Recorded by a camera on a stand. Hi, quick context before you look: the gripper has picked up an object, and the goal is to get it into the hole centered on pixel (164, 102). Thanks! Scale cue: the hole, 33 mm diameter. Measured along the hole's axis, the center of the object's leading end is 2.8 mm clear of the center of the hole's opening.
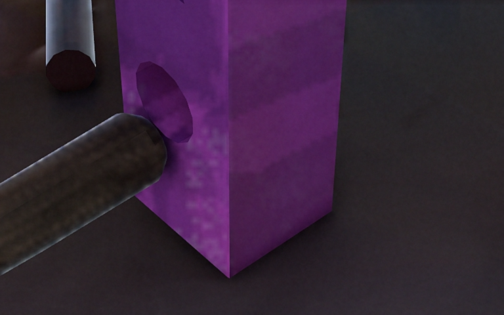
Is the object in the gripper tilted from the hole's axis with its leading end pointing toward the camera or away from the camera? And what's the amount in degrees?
toward, 1°

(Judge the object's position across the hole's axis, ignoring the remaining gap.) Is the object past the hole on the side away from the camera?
Yes

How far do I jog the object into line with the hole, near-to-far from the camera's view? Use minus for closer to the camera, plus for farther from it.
-19 mm

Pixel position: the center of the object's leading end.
[150, 139]

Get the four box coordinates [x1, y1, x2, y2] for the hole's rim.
[136, 61, 192, 143]

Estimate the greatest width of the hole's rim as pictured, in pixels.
91 px

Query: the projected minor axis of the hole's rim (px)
40 px

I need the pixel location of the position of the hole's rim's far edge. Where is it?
[146, 112]

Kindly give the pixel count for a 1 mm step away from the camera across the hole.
1.3

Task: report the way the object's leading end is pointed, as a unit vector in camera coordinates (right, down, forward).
[0.75, -0.48, 0.46]

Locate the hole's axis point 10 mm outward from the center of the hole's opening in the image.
[141, 115]

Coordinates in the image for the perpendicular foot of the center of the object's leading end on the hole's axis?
[157, 106]
